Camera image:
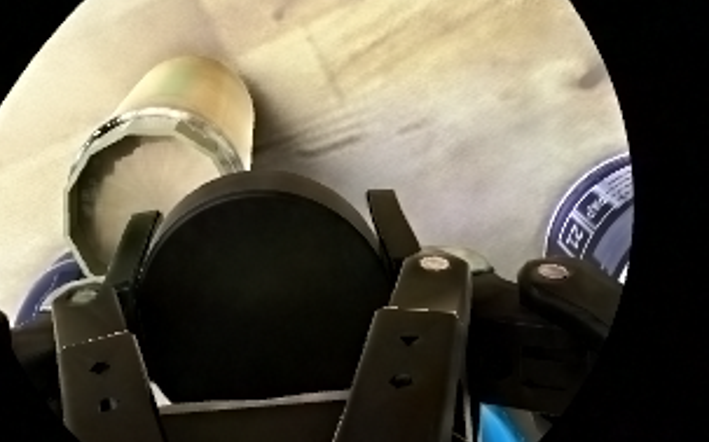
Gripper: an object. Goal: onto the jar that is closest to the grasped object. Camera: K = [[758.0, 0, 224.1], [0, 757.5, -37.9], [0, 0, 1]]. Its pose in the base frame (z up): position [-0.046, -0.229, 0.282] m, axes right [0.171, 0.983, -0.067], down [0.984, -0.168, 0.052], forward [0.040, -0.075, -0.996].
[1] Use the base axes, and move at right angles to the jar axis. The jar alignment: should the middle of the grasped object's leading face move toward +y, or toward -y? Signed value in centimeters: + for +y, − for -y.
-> -2.73

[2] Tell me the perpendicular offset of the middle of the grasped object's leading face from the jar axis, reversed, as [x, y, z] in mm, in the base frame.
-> [-8.5, -27.3, 0.0]

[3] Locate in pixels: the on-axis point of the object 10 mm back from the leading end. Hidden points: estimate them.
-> x=264, y=312

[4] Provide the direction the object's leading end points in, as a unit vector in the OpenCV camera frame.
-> [0.07, -0.06, 1.00]

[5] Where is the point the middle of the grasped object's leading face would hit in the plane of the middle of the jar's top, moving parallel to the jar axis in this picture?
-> x=266, y=234

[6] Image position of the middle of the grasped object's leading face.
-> x=265, y=287

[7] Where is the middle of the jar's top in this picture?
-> x=149, y=216
